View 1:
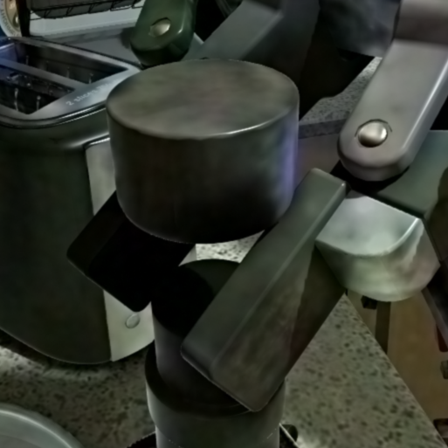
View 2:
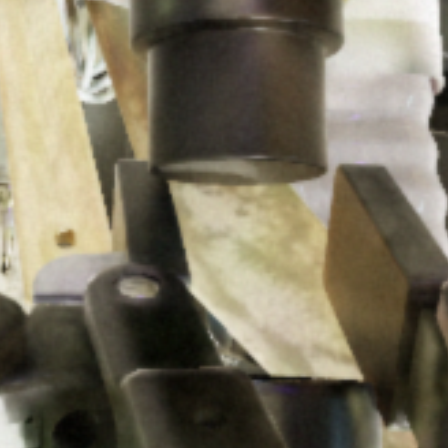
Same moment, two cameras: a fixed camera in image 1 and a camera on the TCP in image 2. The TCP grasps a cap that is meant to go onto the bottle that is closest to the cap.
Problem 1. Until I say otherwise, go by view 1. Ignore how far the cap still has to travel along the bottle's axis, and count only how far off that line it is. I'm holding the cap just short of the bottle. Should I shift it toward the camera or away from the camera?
I should shift it away from the camera.

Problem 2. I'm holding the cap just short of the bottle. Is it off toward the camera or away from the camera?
It's off toward the camera.

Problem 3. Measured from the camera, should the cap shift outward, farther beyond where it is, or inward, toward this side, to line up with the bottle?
Outward
